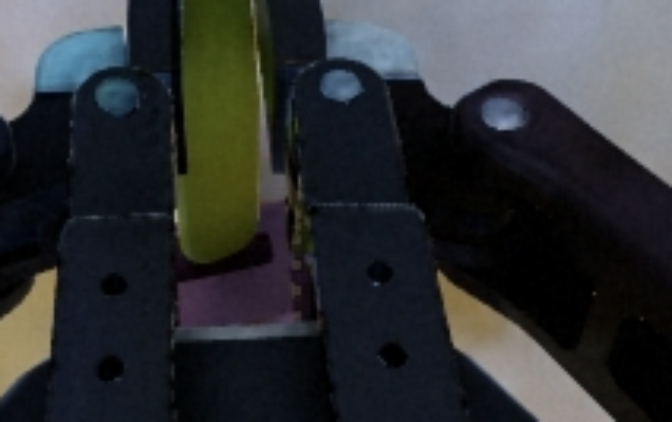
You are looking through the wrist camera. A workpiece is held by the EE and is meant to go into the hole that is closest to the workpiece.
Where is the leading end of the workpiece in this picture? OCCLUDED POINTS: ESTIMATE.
(220, 255)
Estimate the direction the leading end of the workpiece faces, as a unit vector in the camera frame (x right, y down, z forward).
[0.02, 0.90, 0.43]
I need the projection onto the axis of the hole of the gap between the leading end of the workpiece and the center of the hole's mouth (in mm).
0.9 mm
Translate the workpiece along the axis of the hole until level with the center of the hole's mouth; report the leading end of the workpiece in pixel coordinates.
(220, 258)
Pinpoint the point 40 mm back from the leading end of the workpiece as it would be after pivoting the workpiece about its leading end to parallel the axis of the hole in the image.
(190, 109)
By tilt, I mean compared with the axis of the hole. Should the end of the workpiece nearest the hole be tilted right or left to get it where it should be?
right
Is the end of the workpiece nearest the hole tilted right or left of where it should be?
left
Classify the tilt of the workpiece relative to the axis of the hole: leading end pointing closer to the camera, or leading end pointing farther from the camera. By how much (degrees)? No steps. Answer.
Closer, 18°
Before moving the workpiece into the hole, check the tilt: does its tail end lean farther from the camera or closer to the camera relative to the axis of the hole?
Farther
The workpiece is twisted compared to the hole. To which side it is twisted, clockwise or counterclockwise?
Counterclockwise
